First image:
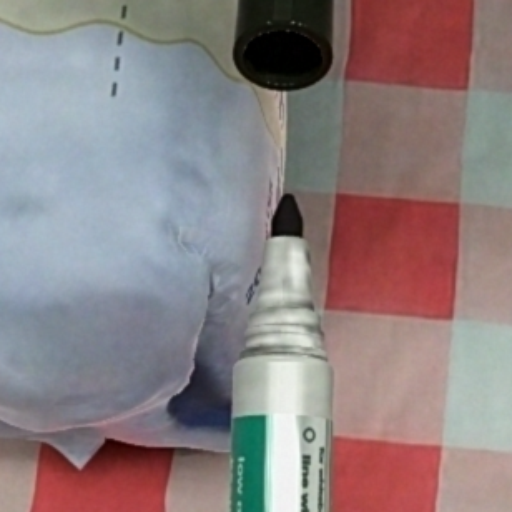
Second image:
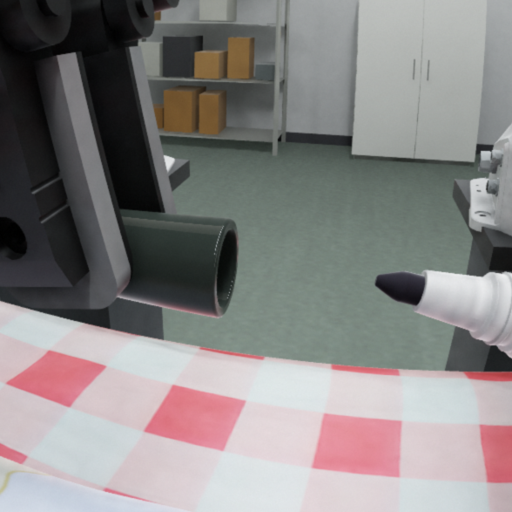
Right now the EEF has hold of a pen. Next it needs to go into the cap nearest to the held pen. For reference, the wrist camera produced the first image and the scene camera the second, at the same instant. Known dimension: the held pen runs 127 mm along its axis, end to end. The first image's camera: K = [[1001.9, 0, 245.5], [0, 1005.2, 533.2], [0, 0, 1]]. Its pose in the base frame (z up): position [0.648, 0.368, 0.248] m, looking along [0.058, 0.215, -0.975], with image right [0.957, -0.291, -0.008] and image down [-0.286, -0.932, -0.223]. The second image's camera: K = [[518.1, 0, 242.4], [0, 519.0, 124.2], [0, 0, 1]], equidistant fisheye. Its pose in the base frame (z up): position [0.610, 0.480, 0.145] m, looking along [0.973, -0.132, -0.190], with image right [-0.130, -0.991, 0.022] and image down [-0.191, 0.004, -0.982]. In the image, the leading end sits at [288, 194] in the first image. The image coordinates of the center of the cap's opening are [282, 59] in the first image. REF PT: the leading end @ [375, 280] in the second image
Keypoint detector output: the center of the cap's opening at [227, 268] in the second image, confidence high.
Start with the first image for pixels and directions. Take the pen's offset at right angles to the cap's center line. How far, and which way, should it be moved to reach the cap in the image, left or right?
2.0 mm left
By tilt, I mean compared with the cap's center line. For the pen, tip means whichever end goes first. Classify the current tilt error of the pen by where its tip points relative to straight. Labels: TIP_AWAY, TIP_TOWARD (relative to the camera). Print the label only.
TIP_TOWARD
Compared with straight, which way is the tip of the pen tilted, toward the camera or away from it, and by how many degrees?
Toward the camera, 12°
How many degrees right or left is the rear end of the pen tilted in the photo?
2° right.
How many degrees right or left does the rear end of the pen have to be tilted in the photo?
2° left.
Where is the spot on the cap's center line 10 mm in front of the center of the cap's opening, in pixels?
[279, 114]
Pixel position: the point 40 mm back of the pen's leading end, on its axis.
[281, 450]
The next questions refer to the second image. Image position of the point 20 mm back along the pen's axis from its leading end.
[487, 306]
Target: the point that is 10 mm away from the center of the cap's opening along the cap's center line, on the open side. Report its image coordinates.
[288, 275]
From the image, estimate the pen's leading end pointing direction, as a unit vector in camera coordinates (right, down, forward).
[-0.96, -0.26, 0.14]
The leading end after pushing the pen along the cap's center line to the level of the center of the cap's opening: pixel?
[230, 265]
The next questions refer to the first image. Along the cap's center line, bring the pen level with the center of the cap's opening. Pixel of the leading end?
[294, 61]
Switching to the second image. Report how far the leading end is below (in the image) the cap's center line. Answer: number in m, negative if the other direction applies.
-0.0006
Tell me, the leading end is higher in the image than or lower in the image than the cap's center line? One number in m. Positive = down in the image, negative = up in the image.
-0.0006
